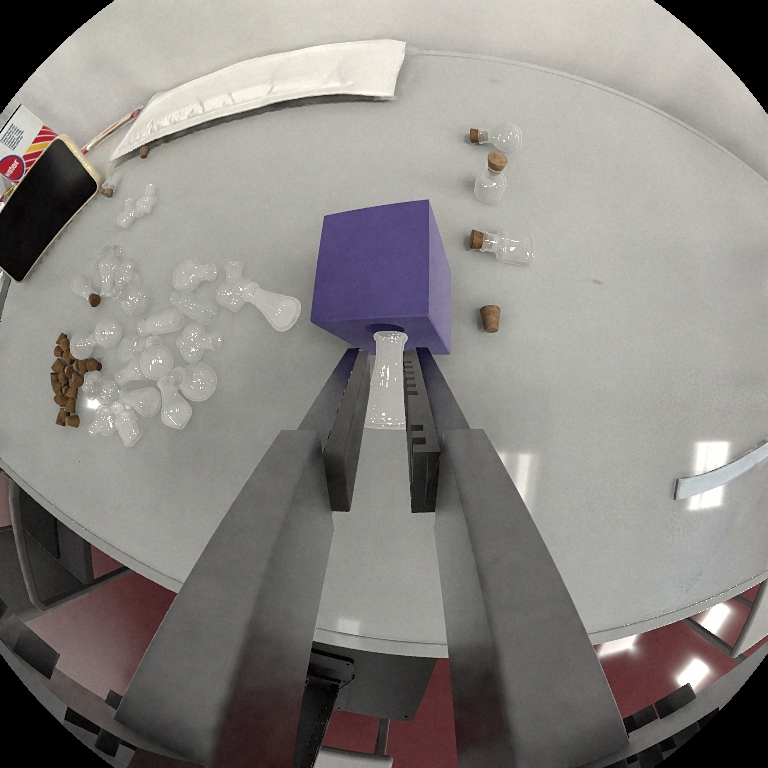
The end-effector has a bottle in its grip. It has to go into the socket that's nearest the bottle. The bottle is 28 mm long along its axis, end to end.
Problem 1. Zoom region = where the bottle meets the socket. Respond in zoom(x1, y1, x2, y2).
zoom(300, 290, 480, 470)
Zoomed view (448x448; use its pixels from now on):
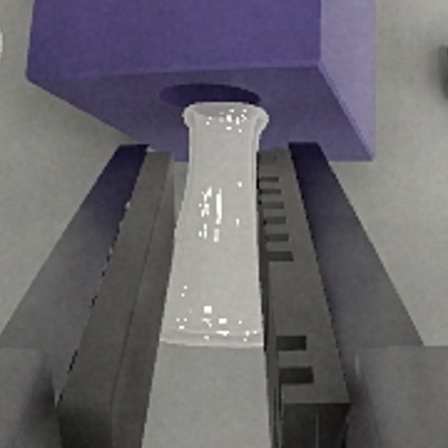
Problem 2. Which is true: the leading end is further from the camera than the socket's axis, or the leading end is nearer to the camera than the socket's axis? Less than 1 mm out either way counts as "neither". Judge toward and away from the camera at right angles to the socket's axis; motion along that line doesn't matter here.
Further
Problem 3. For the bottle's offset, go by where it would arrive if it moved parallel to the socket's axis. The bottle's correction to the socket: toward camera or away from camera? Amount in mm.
Toward camera, 4.0 mm.
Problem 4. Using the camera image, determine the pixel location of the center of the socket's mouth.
(208, 97)
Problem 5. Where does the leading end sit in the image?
(226, 110)
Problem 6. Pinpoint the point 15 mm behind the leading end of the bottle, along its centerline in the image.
(220, 232)
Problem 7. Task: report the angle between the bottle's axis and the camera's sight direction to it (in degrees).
76°
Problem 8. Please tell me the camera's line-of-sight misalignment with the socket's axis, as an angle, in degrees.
75°
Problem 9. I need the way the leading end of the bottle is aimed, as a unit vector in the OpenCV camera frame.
[0.05, -0.99, 0.10]
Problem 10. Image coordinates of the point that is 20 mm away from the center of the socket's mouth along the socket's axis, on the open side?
(199, 268)
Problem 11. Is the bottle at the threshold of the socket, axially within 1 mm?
Yes
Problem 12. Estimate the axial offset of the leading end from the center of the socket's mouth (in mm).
0.3 mm
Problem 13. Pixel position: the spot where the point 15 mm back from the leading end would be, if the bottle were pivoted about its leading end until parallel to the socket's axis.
(220, 232)
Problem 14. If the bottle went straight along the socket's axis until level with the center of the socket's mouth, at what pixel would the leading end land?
(226, 107)
